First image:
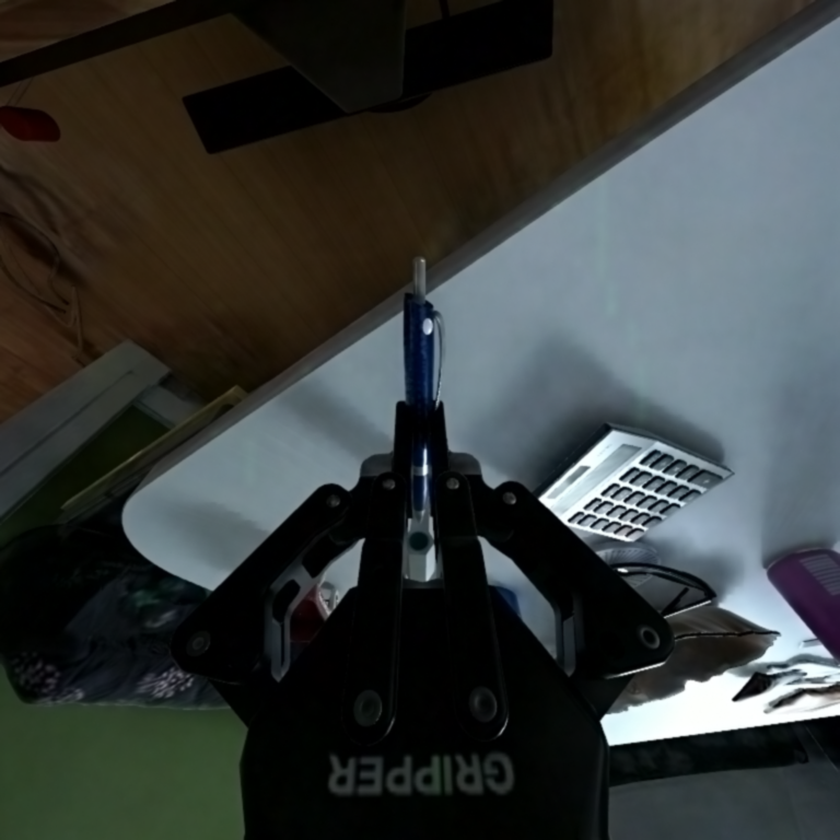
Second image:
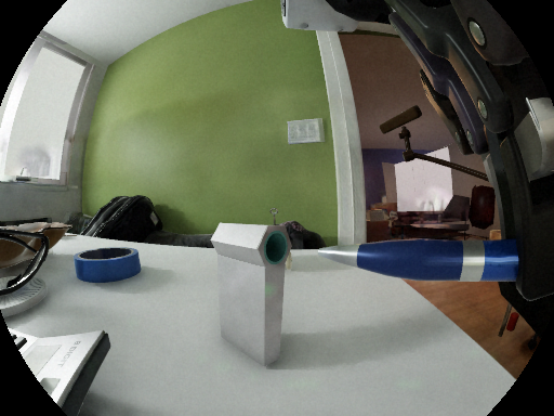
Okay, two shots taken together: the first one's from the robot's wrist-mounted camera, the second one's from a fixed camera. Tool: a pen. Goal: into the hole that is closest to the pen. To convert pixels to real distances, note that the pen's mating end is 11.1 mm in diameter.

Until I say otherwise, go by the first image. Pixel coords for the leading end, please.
(419,521)
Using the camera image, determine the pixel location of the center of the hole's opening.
(418,541)
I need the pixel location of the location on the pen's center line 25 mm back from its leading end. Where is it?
(419,493)
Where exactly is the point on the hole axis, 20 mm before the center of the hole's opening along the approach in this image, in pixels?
(418,521)
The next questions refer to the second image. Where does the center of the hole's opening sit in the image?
(276,247)
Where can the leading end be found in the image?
(319,251)
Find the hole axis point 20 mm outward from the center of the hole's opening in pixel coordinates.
(318,253)
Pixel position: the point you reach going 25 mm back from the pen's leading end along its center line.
(392,258)
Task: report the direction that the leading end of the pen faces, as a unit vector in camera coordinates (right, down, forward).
[-0.73, 0.03, 0.68]
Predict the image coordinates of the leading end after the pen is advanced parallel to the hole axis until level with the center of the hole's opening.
(275,246)
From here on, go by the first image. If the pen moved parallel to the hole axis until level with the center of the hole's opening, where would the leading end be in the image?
(419,541)
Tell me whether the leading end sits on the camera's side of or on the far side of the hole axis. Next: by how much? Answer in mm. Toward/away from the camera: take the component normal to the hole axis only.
0.6 mm to the camera's side
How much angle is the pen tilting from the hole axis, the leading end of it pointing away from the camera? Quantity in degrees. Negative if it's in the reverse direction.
0
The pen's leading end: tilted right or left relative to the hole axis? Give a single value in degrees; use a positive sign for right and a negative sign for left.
0
